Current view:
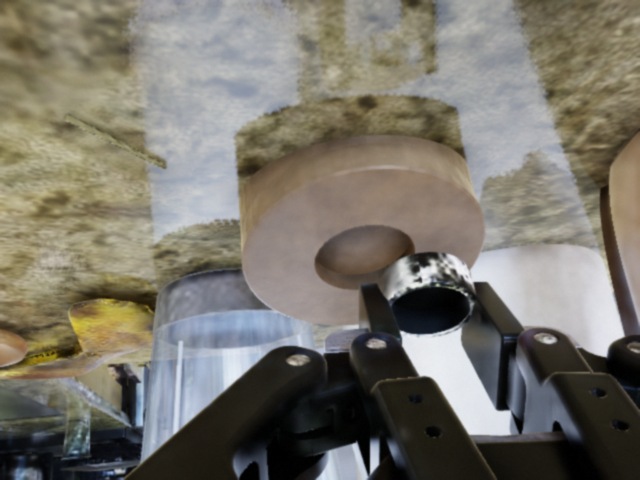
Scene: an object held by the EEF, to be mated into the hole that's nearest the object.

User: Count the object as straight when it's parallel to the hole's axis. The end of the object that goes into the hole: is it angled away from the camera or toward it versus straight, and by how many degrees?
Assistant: Away from the camera, 3°
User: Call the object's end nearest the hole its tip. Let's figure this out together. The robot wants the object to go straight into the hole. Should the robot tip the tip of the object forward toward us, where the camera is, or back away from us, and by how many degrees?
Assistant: Forward toward us, 3 degrees.
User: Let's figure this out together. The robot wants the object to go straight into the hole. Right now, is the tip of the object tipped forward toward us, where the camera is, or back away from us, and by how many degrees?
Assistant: Back away from us, 3 degrees.
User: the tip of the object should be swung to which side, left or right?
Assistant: left
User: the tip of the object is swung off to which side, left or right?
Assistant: right
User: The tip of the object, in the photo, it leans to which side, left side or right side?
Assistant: right
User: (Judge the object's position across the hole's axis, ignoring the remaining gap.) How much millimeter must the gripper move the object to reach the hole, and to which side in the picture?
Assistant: 16.1 mm to the left
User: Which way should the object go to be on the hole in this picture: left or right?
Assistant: left
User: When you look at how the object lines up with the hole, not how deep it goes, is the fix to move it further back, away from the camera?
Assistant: Yes
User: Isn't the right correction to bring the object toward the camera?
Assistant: No
